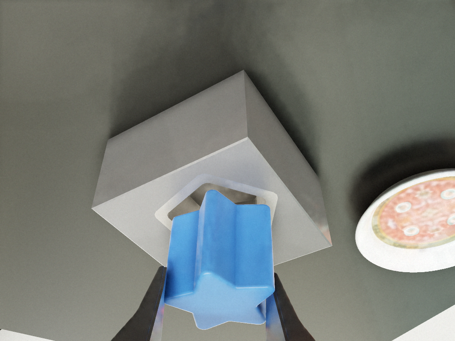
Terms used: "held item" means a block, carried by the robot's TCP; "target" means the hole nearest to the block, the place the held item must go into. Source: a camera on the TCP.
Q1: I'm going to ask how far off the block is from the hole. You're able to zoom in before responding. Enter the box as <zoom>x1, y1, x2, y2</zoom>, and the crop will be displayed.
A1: <zoom>100, 110, 320, 330</zoom>
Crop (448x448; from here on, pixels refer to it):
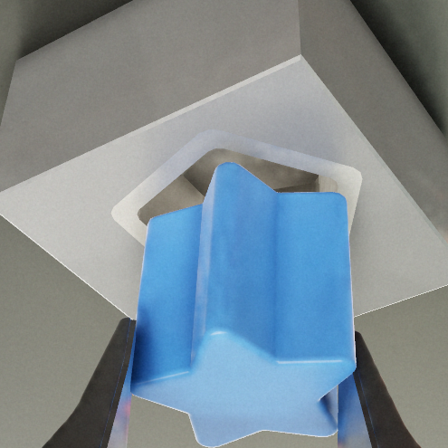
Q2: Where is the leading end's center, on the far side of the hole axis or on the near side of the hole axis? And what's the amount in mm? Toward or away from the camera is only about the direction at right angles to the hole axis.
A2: 0.0 mm
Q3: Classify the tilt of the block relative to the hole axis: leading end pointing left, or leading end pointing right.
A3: Right
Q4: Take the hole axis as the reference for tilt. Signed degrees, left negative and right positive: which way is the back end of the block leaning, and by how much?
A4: -2°
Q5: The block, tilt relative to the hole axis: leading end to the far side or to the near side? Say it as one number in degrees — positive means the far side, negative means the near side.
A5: 0
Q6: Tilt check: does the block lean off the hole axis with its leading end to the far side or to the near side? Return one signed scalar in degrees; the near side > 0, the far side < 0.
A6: 0
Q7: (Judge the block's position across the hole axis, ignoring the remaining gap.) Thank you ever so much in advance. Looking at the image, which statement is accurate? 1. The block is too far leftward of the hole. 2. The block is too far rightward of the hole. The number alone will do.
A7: 2
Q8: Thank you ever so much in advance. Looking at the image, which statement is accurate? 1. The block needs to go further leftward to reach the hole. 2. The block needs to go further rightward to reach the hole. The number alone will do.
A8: 1
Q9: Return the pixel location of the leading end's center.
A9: (252, 228)
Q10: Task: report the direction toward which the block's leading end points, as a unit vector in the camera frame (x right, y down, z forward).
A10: [0.02, -0.71, 0.70]
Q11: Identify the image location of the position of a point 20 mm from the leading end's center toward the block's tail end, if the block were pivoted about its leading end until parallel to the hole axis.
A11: (253, 307)
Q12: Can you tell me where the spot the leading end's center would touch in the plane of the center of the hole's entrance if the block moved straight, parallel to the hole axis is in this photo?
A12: (252, 218)
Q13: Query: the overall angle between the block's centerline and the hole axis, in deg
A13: 2
